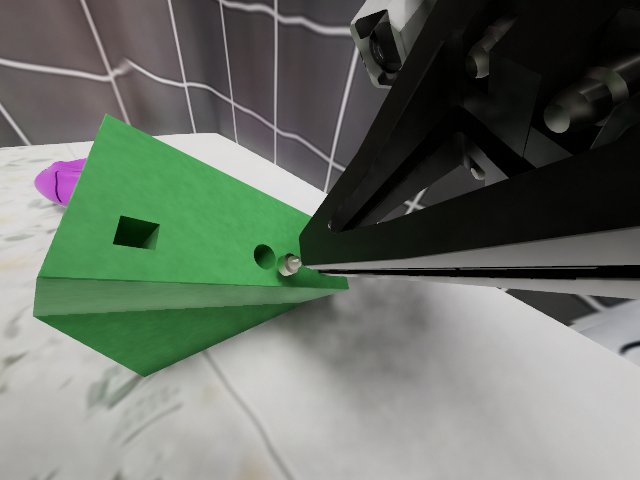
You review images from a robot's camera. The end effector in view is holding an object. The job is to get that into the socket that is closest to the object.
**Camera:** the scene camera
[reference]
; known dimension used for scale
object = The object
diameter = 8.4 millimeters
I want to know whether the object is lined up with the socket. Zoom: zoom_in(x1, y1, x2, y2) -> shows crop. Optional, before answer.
zoom_in(210, 220, 310, 320)
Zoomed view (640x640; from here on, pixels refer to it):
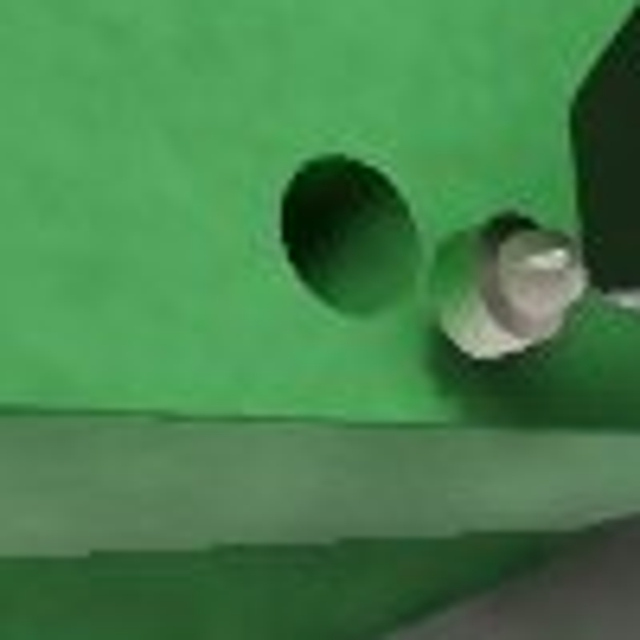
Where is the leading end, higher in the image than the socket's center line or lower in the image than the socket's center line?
lower
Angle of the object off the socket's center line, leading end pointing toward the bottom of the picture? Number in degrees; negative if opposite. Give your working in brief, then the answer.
Leading end at [479, 292]
10 mm back along its center line: [594, 252]
If it were straight, that would be at [593, 243]
The difference has a component of 7.7 px toward the bottom of the picture
At about 16.56 px/mm, that's 7.7 / 16.56 = 0.5 mm
Its rear end leans asin(0.5 / 10) = 3° that way, so its leading end points toward the top of the picture
=> -3
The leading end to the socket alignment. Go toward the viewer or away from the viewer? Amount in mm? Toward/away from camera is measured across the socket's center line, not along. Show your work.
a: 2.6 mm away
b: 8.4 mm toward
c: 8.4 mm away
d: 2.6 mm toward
Leading end at [479, 292], socket at [354, 235]
Gap along the axis ≈ 5.4 mm
Pushed straight in, it lands at [423, 315]
Its miss has a component of 29.6 px away from the viewer
Scale that way ≈ 11.42 px/mm
Offset = 29.6 / 11.42 = 2.6 mm
=> d
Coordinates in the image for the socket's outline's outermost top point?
[318, 157]
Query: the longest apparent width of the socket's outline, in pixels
171 px
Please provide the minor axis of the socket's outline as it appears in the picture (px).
130 px
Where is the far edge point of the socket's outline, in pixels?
[411, 212]
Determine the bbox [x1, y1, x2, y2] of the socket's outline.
[280, 155, 420, 318]
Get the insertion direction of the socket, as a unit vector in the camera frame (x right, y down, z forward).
[-0.78, 0.36, 0.51]
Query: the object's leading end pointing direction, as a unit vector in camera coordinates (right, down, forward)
[-0.79, 0.31, 0.52]
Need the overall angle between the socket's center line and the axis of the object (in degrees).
3°
